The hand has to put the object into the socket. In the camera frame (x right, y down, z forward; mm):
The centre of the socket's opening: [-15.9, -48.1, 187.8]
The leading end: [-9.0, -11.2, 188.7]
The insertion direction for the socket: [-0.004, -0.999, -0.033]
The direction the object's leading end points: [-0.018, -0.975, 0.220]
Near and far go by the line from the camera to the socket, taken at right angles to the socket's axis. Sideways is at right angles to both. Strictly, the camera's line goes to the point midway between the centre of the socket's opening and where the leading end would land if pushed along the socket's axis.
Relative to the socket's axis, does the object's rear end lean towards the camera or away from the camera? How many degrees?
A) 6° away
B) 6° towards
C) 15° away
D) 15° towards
D
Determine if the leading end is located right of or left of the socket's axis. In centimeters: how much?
0.67 cm right
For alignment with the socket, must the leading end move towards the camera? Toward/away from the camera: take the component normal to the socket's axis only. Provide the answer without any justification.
no
